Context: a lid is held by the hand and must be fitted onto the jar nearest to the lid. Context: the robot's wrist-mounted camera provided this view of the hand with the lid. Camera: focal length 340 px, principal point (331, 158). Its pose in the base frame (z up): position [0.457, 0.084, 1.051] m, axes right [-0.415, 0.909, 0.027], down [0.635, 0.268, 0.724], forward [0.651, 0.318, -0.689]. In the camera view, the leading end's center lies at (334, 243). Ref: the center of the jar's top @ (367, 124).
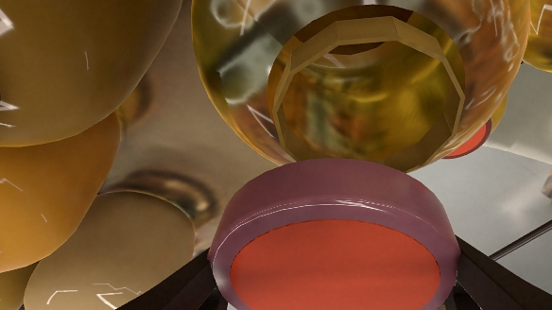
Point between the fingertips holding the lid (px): (334, 251)
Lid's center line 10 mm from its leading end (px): (334, 271)
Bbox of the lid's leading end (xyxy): [221, 158, 449, 298]
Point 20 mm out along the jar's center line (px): (374, 169)
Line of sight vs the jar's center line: 41 degrees
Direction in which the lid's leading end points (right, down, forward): [0.01, -0.64, 0.76]
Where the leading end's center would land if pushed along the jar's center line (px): (332, 174)
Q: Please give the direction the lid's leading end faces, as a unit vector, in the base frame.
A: [0.09, 0.08, -0.99]
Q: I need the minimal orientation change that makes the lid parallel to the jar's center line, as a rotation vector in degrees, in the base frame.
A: [-4, 5, 0]
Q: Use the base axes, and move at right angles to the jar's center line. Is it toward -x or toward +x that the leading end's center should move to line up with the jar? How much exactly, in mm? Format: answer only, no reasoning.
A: -x, 27 mm
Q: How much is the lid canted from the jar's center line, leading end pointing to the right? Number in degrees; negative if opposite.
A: 1
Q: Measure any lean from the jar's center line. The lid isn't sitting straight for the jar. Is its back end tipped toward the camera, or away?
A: Toward
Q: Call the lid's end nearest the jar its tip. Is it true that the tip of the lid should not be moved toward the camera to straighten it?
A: No
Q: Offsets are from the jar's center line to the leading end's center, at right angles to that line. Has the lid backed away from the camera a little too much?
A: Yes
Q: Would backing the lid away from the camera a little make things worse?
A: Yes
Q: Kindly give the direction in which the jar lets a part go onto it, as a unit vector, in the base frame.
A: [0.00, 0.00, -1.00]
